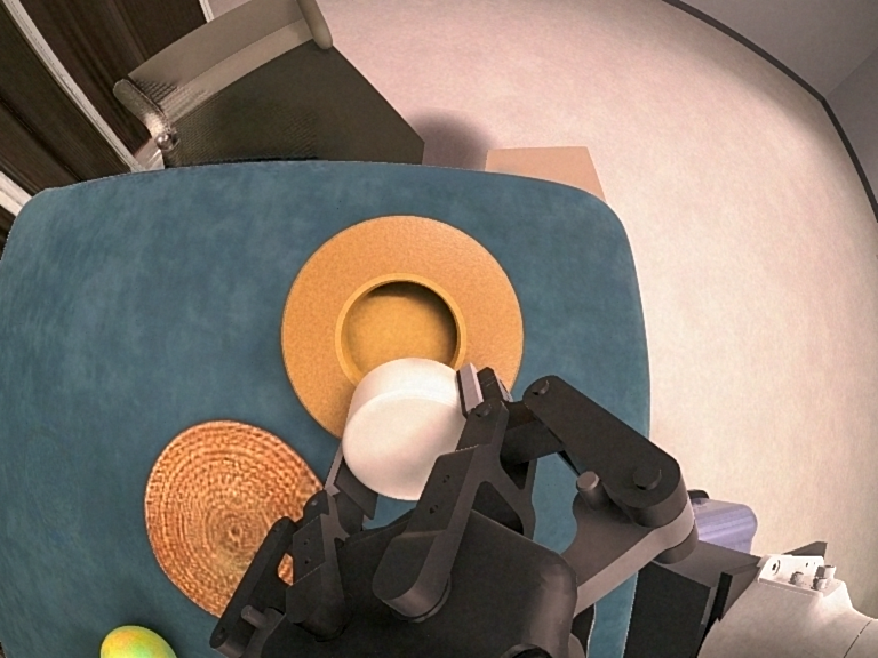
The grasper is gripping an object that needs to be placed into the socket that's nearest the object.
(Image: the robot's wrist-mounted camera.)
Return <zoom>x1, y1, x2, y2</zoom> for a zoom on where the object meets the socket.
<zoom>250, 120, 660, 530</zoom>
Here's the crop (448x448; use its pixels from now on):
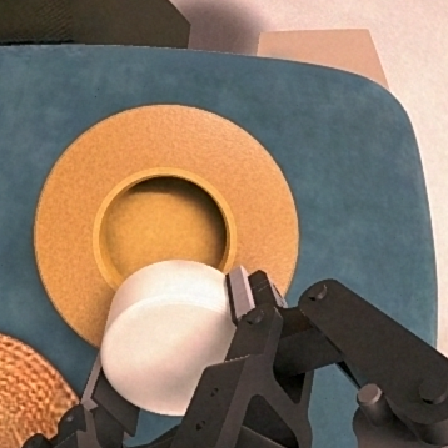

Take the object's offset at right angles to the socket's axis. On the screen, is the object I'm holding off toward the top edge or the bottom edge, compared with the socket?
bottom

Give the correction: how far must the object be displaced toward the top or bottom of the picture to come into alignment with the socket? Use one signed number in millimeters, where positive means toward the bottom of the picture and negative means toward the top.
-30.7 mm

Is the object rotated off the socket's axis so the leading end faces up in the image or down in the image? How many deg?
18 degrees up

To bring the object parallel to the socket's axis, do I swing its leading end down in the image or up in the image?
down

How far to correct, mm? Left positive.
6.0 mm

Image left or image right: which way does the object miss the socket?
Image right

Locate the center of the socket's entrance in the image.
[164, 240]

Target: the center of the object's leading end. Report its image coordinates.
[178, 321]

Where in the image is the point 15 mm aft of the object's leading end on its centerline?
[178, 344]

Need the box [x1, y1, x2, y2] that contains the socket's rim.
[99, 174, 229, 304]

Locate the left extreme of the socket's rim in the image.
[98, 240]

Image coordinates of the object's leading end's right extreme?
[246, 319]

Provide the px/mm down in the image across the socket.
2.4

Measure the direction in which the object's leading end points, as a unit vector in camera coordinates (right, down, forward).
[-0.06, -0.37, 0.93]

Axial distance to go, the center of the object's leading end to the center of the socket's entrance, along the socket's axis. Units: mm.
Unclear from nearly end-on: roughly 7 to 26 mm. A look from the side would settle it.

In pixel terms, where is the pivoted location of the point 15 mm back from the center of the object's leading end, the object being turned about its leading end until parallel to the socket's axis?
[177, 332]

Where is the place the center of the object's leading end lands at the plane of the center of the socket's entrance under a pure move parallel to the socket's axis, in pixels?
[179, 311]

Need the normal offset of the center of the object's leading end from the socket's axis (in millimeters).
31.2
